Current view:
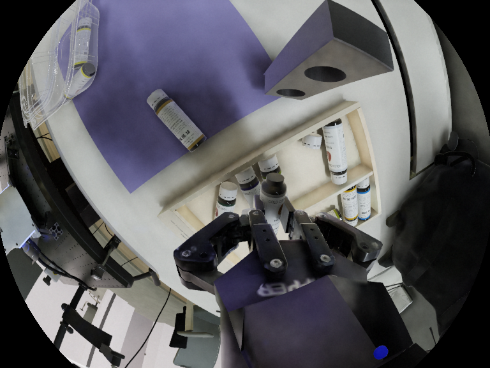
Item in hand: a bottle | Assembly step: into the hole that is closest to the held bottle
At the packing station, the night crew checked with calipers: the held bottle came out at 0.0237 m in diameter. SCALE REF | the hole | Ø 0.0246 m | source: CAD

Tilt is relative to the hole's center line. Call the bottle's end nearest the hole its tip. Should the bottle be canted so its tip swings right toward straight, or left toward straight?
Left
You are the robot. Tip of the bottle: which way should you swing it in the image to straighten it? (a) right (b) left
b
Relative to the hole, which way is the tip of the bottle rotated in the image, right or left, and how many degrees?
Right, 3 degrees
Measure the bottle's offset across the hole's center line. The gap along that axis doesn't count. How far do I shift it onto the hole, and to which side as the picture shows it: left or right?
8.6 mm to the right
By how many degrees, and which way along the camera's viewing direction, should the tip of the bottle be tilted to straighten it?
16° away from the camera
